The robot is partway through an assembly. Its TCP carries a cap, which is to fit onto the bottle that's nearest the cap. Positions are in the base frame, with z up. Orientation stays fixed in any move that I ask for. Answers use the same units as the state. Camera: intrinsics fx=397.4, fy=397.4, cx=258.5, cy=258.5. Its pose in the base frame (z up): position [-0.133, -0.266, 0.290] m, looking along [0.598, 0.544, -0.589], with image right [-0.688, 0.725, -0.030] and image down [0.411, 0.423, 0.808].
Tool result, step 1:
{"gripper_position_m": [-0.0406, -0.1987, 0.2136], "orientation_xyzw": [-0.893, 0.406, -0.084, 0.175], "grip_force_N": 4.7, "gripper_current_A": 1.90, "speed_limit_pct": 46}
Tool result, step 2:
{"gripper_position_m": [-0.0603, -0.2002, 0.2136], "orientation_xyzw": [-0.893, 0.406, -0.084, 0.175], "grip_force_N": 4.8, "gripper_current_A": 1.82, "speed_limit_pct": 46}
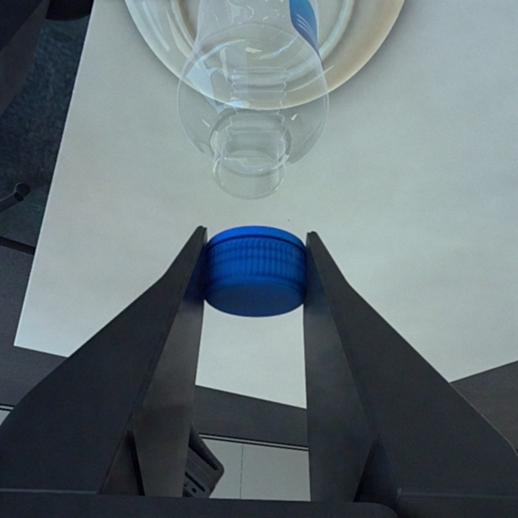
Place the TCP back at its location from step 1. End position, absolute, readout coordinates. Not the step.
[-0.0406, -0.1987, 0.2136]

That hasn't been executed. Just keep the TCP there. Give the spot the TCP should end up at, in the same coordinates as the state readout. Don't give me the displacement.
[-0.0603, -0.2002, 0.2136]
